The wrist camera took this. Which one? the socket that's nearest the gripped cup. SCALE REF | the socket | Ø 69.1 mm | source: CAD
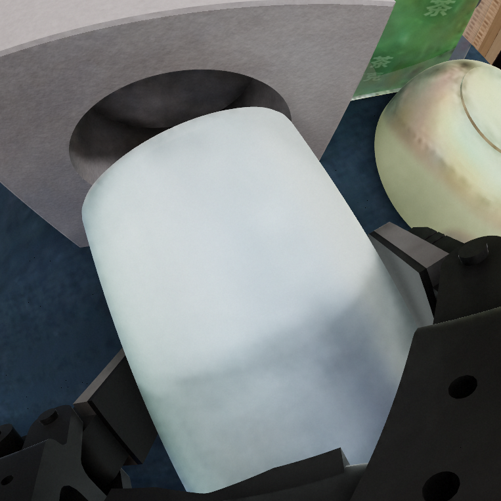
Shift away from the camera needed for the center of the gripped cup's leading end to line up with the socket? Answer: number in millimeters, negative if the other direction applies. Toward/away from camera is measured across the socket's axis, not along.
5.2
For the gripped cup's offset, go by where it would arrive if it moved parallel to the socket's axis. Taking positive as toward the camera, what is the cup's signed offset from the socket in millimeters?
+5.2 mm
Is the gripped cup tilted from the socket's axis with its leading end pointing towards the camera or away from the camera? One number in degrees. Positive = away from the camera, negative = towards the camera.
-9
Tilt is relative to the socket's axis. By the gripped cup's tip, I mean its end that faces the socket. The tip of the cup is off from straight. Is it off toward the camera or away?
toward
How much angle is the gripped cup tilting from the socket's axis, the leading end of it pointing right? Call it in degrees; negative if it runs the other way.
-14
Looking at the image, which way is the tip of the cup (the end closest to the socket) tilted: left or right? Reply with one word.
left
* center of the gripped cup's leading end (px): (186, 170)
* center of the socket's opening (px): (183, 151)
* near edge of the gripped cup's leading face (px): (182, 117)
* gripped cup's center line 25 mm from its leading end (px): (225, 251)
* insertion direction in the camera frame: [-0.18, -0.89, 0.43]
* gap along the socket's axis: 9.6 mm
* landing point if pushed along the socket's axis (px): (181, 142)
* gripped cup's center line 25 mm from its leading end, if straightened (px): (202, 256)
